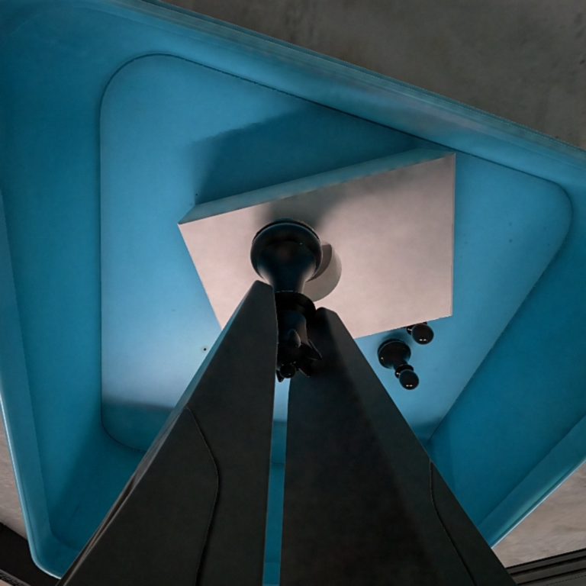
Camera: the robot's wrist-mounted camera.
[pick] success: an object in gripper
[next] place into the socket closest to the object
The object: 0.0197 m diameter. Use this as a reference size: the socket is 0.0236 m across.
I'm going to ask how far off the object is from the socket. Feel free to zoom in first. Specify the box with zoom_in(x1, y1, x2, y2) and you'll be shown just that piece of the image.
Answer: zoom_in(180, 120, 490, 430)
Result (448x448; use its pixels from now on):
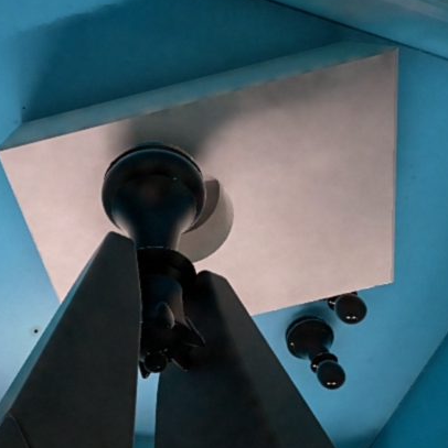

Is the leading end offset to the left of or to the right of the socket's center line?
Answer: Left

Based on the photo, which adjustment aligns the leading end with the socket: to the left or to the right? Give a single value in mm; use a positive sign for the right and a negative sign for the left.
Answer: +4

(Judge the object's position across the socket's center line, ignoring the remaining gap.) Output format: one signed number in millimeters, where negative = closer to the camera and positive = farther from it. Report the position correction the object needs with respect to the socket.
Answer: 13

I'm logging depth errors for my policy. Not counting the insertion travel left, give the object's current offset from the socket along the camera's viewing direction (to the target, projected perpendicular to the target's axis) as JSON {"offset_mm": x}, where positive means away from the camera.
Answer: {"offset_mm": -13}

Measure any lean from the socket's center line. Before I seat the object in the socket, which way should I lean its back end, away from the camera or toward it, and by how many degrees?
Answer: Toward the camera, by 16.0 degrees.

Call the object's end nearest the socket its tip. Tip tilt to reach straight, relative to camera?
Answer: 16.0° away from the camera.

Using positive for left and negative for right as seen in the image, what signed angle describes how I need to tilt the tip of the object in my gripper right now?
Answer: 7.1°

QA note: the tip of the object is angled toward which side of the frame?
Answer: Right

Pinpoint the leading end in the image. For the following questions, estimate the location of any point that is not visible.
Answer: (153, 182)

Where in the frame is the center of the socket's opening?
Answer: (182, 219)

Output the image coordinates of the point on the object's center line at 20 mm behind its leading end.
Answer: (154, 254)

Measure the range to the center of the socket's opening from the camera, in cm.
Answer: 10.0 cm

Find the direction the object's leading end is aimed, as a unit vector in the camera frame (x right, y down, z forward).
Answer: [-0.02, -0.70, 0.71]

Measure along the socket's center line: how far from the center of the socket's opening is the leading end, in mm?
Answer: 8 mm

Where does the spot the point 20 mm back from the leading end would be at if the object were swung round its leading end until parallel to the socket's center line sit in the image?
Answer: (161, 224)

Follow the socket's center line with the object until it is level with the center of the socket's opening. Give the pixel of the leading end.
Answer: (151, 170)
